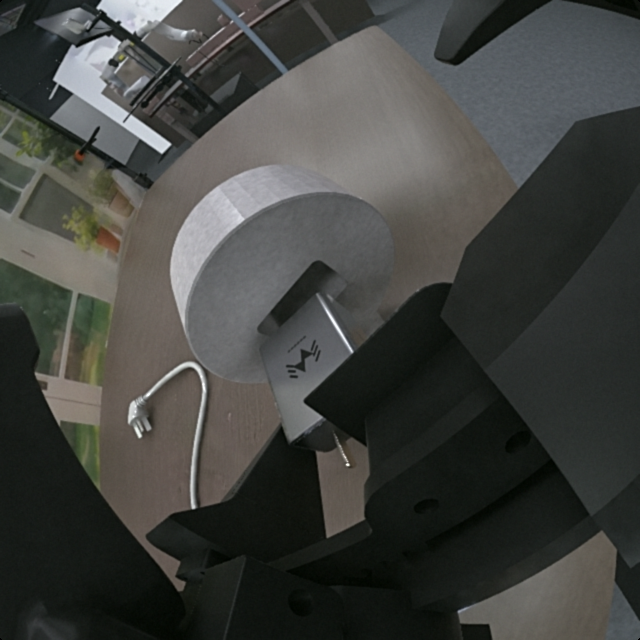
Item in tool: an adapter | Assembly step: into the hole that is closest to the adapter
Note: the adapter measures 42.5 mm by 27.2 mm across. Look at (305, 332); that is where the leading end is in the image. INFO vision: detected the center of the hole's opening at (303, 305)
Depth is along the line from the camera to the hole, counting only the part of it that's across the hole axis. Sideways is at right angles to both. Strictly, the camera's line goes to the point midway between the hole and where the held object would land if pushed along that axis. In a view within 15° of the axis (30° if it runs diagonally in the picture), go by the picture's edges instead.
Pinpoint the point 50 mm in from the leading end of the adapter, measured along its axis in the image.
(346, 418)

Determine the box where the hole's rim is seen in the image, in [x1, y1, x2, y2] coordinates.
[253, 257, 350, 344]

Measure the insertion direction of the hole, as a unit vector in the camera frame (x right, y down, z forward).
[-0.50, -0.64, 0.59]

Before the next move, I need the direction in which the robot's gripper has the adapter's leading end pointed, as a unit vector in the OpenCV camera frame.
[-0.34, -0.63, 0.70]

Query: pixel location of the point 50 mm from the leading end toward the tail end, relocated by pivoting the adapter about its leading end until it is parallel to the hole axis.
(365, 415)

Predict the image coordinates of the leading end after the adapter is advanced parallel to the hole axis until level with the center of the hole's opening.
(297, 320)

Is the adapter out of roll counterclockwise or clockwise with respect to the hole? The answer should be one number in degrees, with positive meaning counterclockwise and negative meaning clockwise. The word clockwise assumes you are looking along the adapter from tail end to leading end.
-3

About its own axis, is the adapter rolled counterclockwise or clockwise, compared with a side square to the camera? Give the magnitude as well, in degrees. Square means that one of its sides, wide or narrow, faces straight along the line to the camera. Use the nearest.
Counterclockwise, 24°

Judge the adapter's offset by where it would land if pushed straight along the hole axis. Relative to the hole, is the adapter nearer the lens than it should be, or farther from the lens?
Farther

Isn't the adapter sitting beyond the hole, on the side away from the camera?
Yes

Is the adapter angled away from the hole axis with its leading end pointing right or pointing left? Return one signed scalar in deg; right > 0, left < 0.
7

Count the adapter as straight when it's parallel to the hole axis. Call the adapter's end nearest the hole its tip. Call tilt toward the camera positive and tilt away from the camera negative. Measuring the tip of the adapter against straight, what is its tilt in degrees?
-9°

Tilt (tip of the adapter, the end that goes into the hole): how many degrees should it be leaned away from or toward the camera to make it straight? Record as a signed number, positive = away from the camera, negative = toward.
-9°

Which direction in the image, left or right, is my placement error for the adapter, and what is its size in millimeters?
Left, 6.7 mm

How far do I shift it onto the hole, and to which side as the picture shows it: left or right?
6.7 mm to the right

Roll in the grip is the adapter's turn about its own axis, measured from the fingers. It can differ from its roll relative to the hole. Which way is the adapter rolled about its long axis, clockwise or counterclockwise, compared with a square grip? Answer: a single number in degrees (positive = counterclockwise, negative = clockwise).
-6
